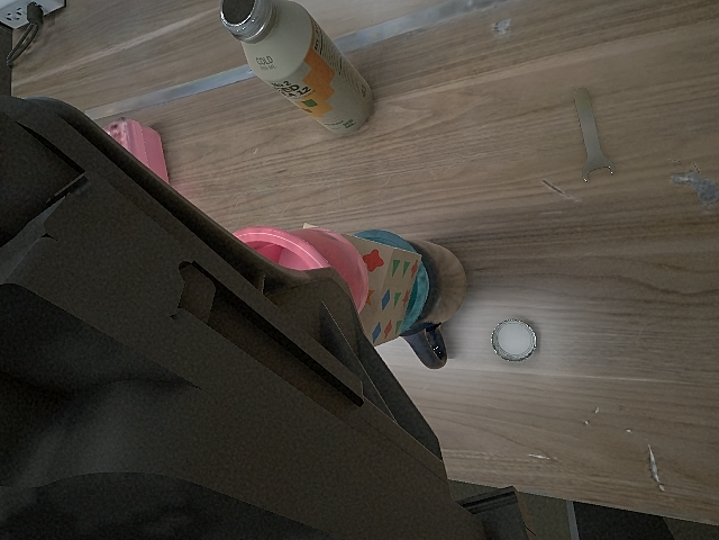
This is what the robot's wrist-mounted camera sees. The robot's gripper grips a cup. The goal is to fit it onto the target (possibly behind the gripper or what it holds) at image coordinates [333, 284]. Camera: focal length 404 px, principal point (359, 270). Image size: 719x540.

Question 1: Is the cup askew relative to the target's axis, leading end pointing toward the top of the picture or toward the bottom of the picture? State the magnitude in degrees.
up, 19 deg
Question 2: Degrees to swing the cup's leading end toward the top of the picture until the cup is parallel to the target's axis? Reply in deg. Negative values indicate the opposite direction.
-19
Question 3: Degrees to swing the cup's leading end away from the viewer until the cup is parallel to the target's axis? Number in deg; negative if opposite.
0
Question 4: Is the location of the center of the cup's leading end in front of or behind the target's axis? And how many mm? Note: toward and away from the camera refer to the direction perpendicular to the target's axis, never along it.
in front, 0.8 mm
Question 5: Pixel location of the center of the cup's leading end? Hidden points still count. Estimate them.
(321, 277)
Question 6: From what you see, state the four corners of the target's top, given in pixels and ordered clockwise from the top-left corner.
(303, 221), (395, 247), (365, 352), (278, 317)
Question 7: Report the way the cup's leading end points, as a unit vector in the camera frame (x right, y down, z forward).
[0.38, -0.29, 0.88]
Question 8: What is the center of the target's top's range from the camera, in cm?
22.2 cm
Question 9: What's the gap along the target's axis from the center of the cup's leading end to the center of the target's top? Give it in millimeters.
15.0 mm
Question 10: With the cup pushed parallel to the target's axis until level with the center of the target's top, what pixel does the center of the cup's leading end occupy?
(334, 278)
